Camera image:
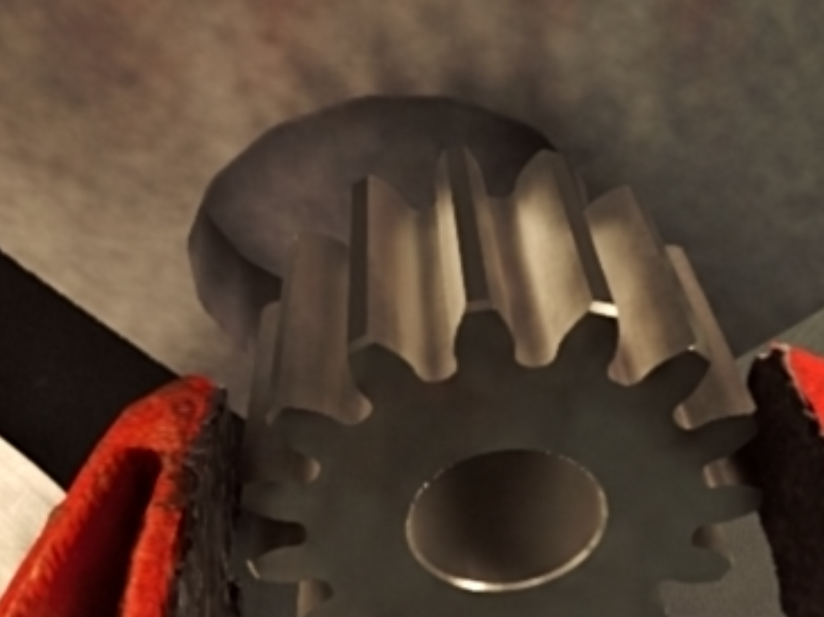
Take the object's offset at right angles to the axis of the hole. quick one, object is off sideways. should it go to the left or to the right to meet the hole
to the left

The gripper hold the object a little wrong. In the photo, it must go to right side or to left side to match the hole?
Left side

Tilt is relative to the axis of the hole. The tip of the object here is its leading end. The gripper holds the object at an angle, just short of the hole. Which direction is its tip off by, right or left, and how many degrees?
Right, 2 degrees

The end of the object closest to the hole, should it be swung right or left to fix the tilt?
It should be swung left.

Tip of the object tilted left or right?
Right

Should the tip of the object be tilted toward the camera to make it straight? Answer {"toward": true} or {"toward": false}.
{"toward": true}
